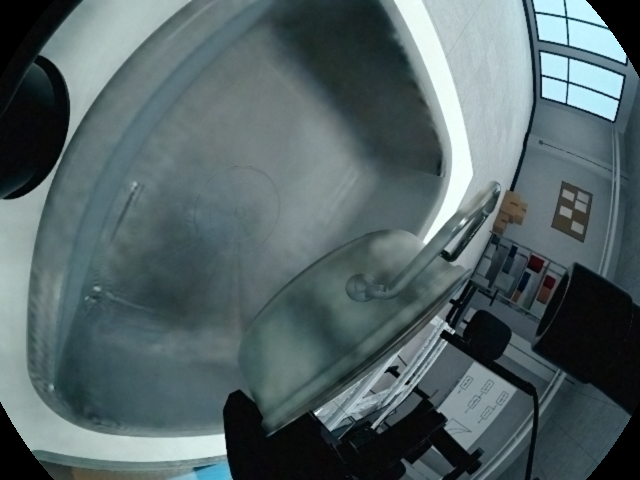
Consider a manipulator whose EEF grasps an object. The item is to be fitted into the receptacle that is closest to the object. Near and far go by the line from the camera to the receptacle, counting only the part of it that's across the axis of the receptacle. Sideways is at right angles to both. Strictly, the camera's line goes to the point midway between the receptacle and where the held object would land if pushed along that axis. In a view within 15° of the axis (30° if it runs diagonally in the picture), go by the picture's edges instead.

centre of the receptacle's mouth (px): (301, 273)
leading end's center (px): (329, 306)
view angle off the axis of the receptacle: 48°
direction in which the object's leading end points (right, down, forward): [-0.57, -0.63, 0.53]
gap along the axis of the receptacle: 11.4 mm
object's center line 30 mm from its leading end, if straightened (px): (383, 350)
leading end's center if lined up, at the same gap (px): (318, 288)
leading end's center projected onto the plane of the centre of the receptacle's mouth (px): (313, 292)
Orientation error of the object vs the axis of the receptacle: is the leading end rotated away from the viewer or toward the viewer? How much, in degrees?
toward, 13°
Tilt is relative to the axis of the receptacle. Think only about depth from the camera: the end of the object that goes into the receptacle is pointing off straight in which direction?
Toward the camera
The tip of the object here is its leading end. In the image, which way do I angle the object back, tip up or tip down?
Tip down
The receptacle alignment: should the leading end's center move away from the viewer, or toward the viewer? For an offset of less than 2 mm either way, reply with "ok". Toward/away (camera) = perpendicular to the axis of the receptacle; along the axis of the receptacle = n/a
toward
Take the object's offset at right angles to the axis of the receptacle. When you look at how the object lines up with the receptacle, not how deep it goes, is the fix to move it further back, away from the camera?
No
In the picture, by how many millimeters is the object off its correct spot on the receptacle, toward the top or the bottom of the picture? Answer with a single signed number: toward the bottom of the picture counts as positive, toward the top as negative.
+2.6 mm
